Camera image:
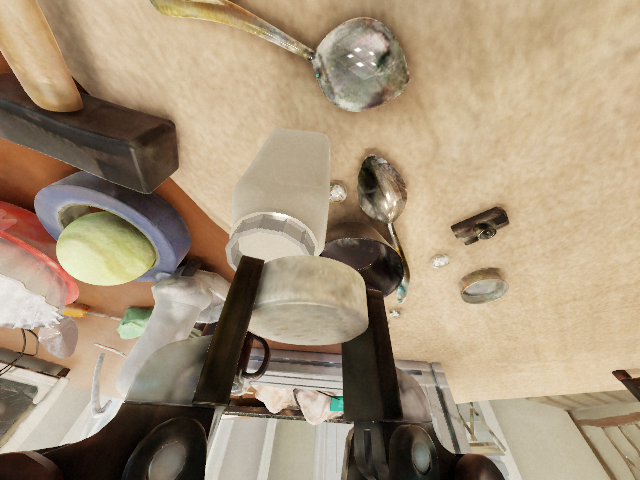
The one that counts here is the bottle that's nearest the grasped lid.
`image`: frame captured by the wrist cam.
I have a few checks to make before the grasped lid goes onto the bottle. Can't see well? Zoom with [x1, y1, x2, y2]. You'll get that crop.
[140, 90, 480, 430]
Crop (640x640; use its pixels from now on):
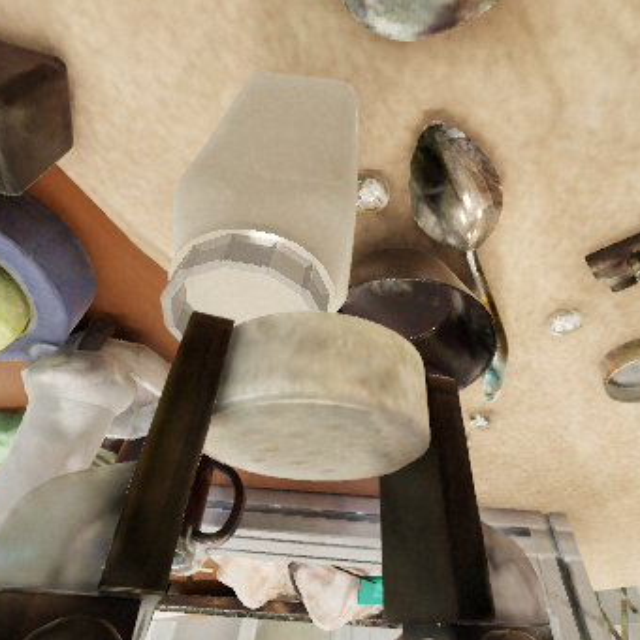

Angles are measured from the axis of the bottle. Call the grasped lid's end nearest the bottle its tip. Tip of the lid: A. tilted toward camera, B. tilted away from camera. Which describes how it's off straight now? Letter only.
A

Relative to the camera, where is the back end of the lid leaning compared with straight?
Away from the camera

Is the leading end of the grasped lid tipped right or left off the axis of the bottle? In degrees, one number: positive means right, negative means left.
-3

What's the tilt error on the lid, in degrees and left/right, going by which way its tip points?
3° left
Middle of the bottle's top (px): [244, 325]
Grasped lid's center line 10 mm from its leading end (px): [313, 417]
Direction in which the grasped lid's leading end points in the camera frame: [0.04, -0.77, 0.63]
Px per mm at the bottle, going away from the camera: 3.1
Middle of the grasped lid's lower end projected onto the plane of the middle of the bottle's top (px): [321, 331]
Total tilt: 9 degrees
